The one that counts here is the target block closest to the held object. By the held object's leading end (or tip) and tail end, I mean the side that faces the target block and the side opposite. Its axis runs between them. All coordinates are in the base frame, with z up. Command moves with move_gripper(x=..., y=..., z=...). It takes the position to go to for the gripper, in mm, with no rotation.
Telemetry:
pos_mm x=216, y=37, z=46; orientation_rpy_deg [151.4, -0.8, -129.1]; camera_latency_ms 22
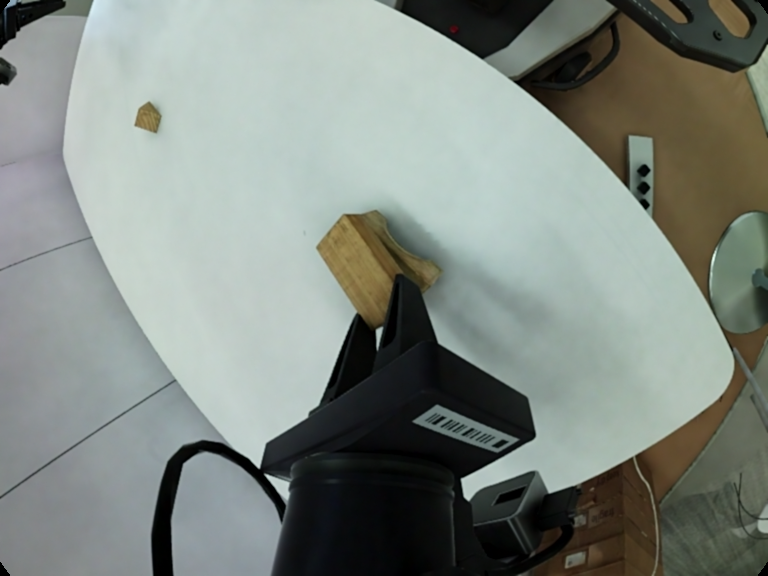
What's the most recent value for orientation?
[151.4, -0.8, -129.1]
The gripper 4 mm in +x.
move_gripper(x=220, y=37, z=46)
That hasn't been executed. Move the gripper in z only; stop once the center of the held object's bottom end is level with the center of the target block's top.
move_gripper(x=216, y=37, z=40)
